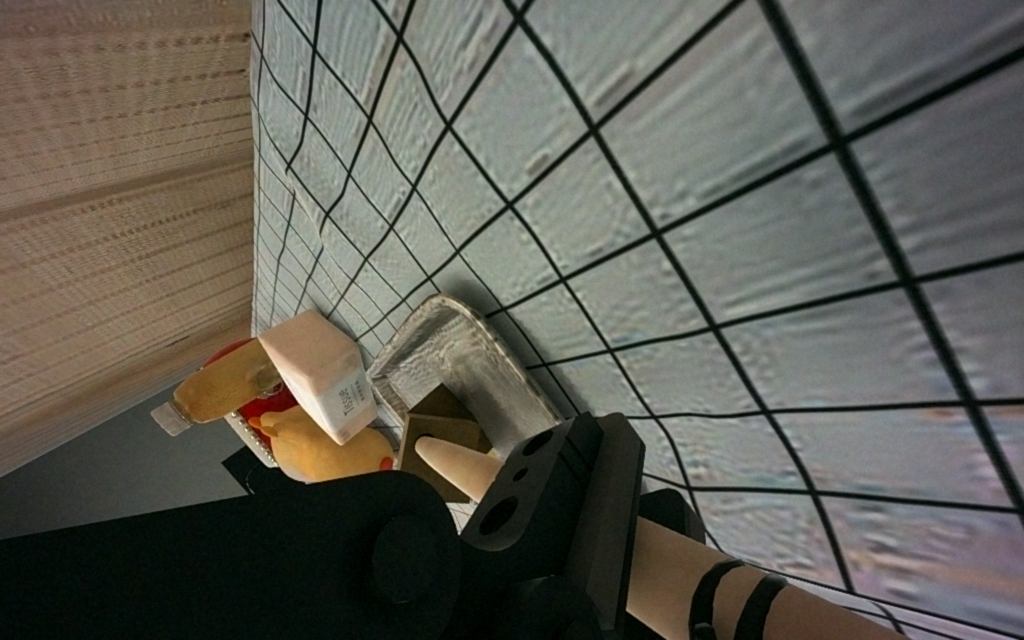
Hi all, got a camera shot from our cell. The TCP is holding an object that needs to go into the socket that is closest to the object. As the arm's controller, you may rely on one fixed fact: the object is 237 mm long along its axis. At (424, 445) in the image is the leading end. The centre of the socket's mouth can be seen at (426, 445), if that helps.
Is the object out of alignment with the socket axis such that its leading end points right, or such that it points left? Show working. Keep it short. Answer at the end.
Leading end at (424, 445)
50 mm back along its center line: (439, 454)
If it were straight, that would be at (433, 459)
The difference has a component of 6.2 px right
At about 1.98 px/mm, that's 6.2 / 1.98 = 3.1 mm
Its rear end leans asin(3.1 / 50) = 4° that way, so its leading end points left
=> Left
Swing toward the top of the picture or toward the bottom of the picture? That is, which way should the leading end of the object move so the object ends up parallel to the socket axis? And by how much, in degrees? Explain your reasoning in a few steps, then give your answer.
Leading end at (424, 445)
50 mm back along its center line: (439, 454)
If it were straight, that would be at (433, 459)
The difference has a component of 5.1 px toward the top of the picture
At about 2.05 px/mm, that's 5.1 / 2.05 = 2.5 mm
Its rear end leans asin(2.5 / 50) = 3° that way, so its leading end points toward the bottom of the picture
=> 3° up
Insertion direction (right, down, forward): [-0.31, 0.17, 0.93]
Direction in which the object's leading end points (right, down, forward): [-0.37, 0.22, 0.90]
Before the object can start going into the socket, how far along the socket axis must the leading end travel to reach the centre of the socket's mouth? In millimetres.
Hard to tell when looking along the axis: about 0 to 19 mm. A look from the side would settle it.
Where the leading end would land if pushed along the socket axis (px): (424, 445)
